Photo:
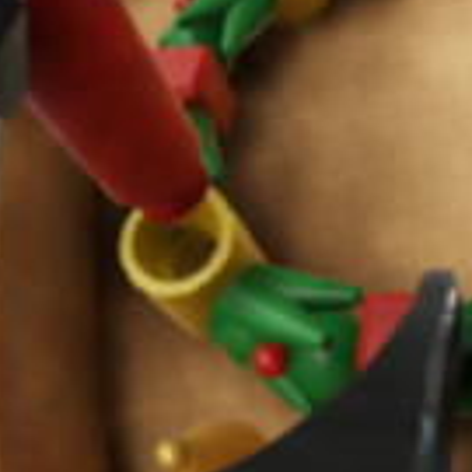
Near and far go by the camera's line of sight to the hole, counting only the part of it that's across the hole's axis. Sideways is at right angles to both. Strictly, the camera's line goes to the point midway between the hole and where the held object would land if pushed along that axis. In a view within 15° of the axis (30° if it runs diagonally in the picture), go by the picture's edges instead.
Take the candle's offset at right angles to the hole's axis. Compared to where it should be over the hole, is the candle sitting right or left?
right

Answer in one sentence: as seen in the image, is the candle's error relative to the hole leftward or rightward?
Its error is rightward.

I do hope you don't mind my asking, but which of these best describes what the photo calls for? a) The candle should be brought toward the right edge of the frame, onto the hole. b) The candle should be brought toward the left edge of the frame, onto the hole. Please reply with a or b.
b

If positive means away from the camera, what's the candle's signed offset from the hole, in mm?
-10.4 mm
